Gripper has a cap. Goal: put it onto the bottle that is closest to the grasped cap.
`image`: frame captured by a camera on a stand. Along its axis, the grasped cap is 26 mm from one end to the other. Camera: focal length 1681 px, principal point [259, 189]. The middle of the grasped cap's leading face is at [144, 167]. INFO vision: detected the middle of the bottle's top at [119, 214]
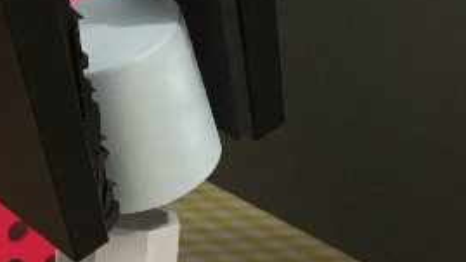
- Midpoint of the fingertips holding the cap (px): [127, 145]
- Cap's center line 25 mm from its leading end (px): [100, 34]
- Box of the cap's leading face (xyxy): [67, 121, 221, 215]
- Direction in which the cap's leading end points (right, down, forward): [0.23, 0.80, 0.55]
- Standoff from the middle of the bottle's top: 8.4 mm
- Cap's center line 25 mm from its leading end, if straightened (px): [155, 12]
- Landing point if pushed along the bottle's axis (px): [140, 218]
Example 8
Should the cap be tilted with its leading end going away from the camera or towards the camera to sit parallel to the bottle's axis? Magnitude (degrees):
Towards, 21.1°
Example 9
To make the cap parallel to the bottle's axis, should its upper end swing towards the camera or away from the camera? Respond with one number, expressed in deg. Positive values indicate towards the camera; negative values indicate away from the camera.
-21.1
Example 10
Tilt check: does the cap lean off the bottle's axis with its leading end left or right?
Right
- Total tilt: 28.2°
